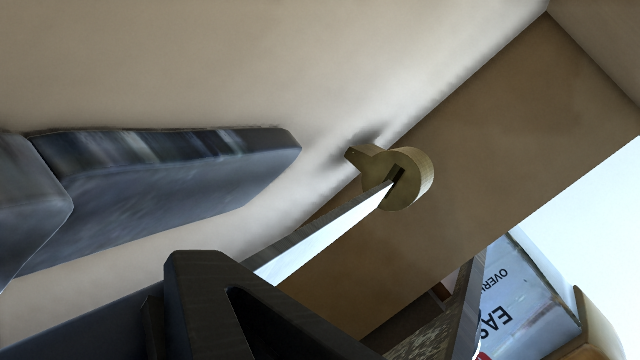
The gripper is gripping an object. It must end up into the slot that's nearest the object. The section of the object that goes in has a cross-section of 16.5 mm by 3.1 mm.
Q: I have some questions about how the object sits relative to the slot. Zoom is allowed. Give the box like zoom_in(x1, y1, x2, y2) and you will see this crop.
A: zoom_in(350, 120, 460, 230)
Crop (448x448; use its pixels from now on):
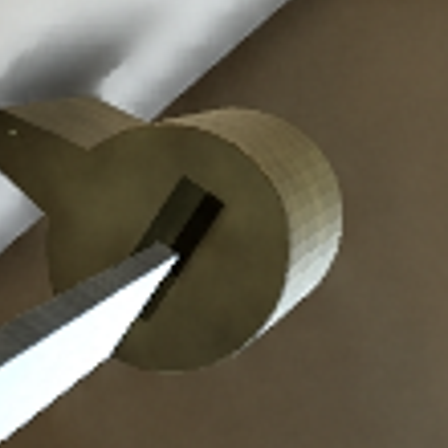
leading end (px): (133, 299)
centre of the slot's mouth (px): (165, 249)
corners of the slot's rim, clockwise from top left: (182, 174), (226, 203), (147, 322), (105, 293)
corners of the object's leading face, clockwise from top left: (159, 240), (179, 254), (106, 358), (87, 344)
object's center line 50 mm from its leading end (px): (22, 373)
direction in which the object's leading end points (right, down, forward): [0.33, -0.12, 0.94]
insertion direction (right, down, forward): [0.33, -0.10, 0.94]
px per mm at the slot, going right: 6.8
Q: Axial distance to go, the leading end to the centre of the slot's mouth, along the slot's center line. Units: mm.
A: Can't tell exactly from nearly end-on: roughly 42 to 73 mm. A side view would help.
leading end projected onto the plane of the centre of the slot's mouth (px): (216, 252)
